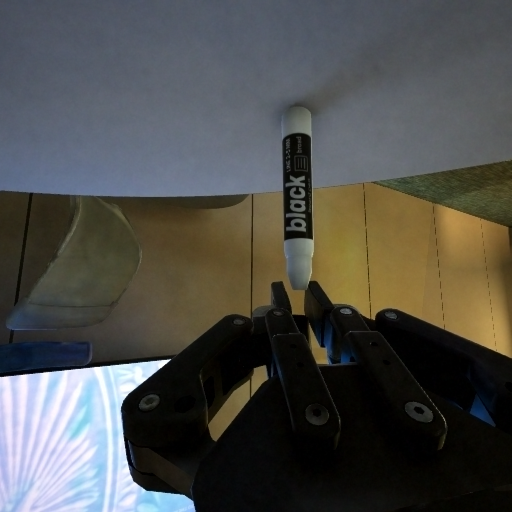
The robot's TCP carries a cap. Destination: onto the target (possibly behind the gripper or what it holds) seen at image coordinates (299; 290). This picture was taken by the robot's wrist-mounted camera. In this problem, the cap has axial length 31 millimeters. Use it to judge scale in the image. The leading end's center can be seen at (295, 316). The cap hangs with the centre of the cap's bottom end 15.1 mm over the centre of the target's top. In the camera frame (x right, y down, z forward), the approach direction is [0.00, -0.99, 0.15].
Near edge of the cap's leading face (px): (295, 318)
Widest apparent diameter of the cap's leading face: 27 px
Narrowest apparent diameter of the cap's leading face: 4 px
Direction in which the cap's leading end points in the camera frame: [-0.01, -1.00, 0.07]
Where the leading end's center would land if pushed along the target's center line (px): (294, 290)

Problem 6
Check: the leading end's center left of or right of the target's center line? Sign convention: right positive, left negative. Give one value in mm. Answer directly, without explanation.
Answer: -3

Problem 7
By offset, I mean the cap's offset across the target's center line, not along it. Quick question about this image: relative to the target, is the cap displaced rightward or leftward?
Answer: It's displaced leftward.

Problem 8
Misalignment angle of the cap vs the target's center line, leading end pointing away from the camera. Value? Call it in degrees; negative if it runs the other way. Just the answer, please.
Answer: -5
